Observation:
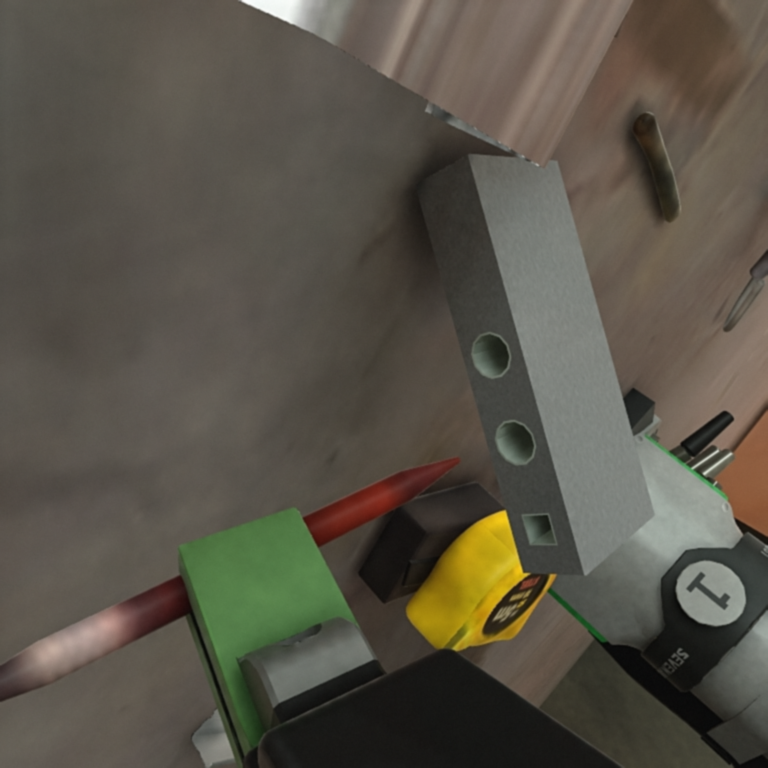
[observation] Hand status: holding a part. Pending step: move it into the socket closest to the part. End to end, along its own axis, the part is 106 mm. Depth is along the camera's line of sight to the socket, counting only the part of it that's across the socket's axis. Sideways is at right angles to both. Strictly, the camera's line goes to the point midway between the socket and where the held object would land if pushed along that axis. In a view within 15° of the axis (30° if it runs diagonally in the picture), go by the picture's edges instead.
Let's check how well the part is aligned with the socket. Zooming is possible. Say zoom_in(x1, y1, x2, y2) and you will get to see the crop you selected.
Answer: zoom_in(320, 360, 560, 600)
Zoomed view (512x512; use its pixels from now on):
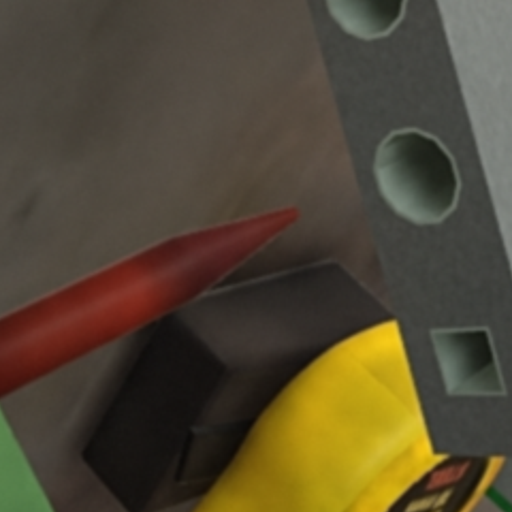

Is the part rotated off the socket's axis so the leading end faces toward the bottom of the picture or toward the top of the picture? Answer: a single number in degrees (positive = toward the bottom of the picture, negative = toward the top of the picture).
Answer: -1

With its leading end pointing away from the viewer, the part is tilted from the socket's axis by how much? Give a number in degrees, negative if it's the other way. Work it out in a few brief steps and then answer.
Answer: If it were straight, the part would be seen about 42° from end-on
It's seen about 53° from end-on
Its rear end leans 53 - 42 = 11° away from the viewer, so its leading end points toward the viewer
Final answer: -11

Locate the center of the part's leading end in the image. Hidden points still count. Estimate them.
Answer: (298, 211)

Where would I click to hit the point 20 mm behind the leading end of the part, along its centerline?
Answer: (162, 277)

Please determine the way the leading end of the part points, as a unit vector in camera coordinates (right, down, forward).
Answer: [0.78, -0.29, 0.55]

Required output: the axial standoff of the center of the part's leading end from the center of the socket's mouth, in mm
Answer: 19.6

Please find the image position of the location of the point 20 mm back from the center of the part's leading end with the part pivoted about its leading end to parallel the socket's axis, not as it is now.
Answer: (182, 265)

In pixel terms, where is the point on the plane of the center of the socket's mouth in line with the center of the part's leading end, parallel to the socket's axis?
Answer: (393, 166)
